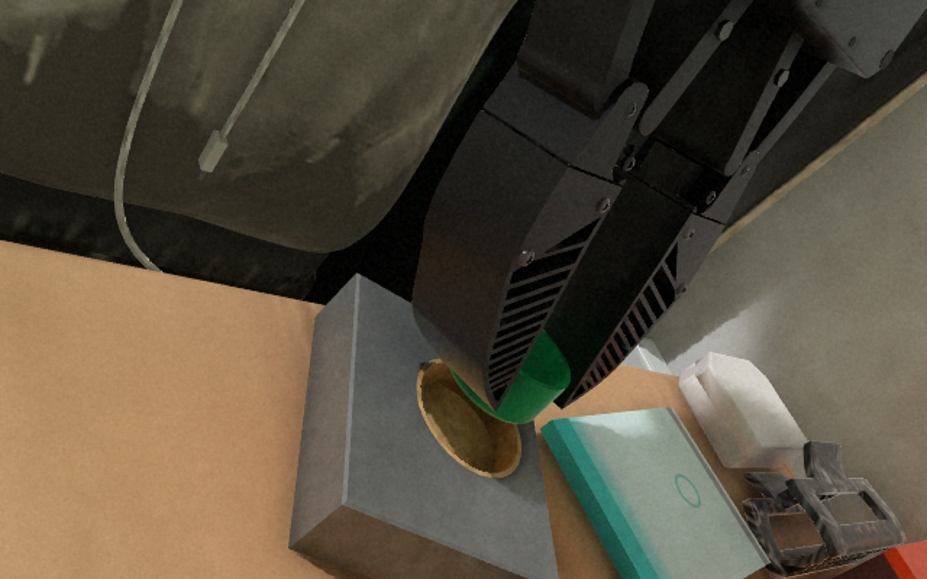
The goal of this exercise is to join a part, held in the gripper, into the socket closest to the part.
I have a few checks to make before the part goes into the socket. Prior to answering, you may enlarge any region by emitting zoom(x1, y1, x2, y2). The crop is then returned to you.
zoom(330, 270, 630, 570)
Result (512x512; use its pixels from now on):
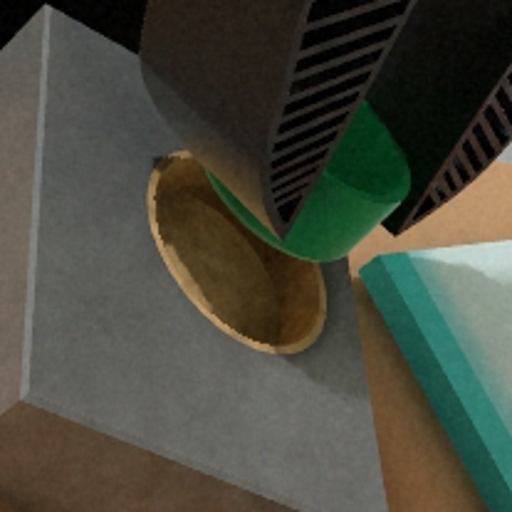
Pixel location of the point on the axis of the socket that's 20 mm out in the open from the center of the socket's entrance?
[330, 174]
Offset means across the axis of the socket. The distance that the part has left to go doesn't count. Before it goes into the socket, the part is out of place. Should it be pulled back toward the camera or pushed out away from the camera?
Pulled back
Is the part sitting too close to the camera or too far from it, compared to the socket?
Too far
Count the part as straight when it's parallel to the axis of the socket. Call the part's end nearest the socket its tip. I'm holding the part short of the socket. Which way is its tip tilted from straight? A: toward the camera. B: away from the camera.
A
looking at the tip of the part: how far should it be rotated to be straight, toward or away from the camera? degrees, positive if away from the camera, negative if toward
+3°
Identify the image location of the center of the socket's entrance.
[239, 247]
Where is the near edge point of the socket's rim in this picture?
[189, 290]
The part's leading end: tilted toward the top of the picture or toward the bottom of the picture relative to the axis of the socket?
Down
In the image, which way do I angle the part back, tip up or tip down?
Tip up
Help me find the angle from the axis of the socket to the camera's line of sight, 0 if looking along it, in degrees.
56
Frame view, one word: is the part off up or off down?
up
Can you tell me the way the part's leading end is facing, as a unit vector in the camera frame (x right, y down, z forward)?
[-0.60, 0.68, 0.42]
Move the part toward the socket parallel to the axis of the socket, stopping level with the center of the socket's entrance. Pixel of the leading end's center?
[252, 204]
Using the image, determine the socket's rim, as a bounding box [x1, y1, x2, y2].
[154, 157, 320, 345]
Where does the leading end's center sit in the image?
[272, 188]
